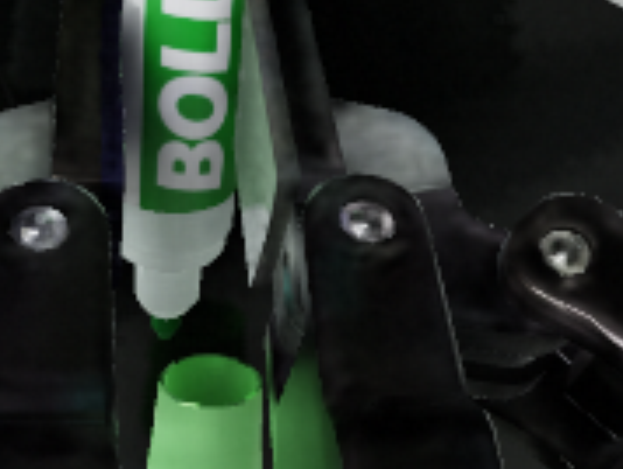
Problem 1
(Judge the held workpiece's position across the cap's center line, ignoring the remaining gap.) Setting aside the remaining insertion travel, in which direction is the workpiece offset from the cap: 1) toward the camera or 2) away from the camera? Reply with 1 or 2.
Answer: 2

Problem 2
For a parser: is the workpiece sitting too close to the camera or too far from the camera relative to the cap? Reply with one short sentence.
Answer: It is too far from the camera.

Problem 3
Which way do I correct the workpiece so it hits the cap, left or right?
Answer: right

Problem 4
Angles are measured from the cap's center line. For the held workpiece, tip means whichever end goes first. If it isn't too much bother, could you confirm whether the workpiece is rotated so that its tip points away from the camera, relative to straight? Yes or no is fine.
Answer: Yes
